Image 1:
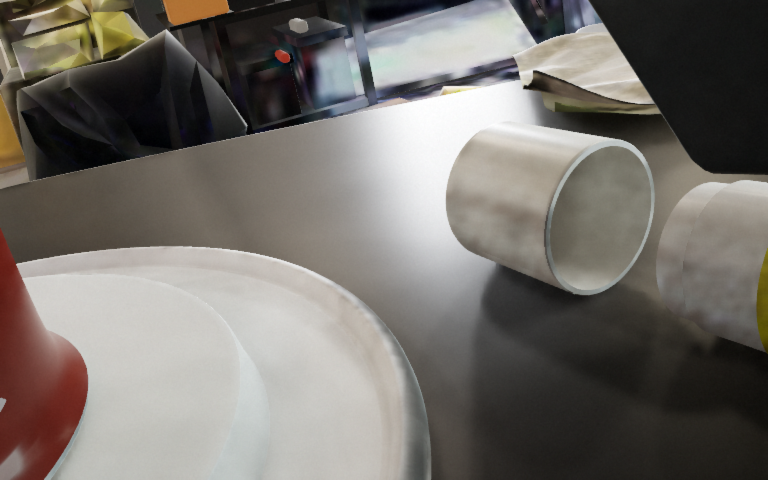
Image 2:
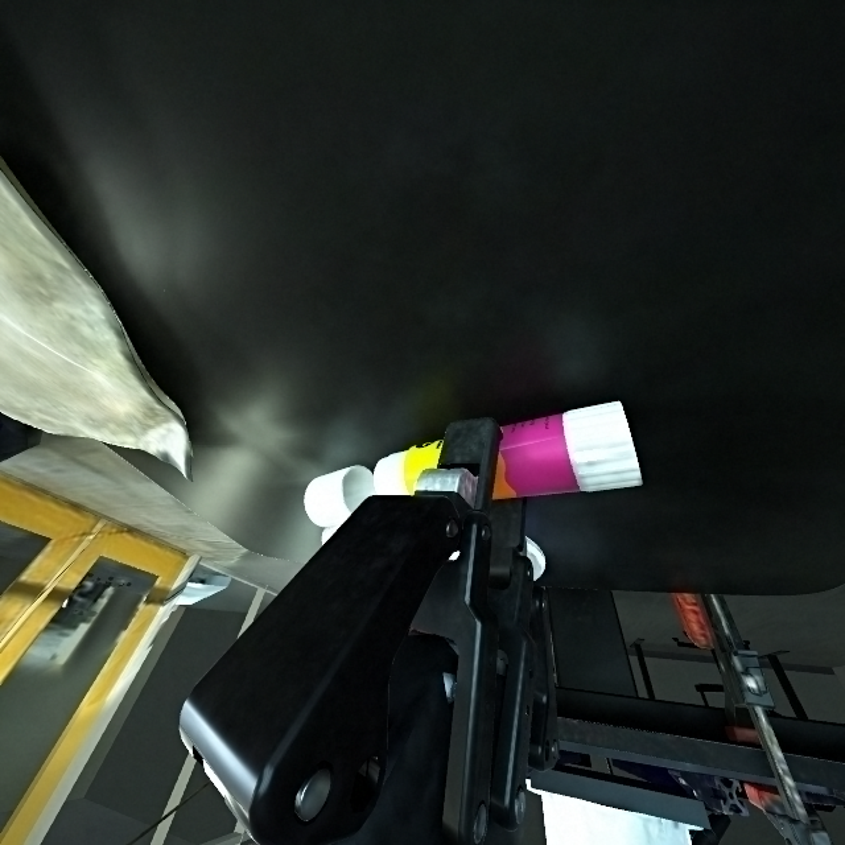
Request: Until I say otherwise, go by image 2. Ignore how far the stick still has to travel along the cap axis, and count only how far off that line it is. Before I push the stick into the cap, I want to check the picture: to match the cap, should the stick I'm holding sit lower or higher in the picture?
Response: lower

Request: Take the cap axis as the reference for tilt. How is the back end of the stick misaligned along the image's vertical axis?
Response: Tilted down

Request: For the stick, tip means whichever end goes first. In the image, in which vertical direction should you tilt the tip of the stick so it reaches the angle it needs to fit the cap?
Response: Down
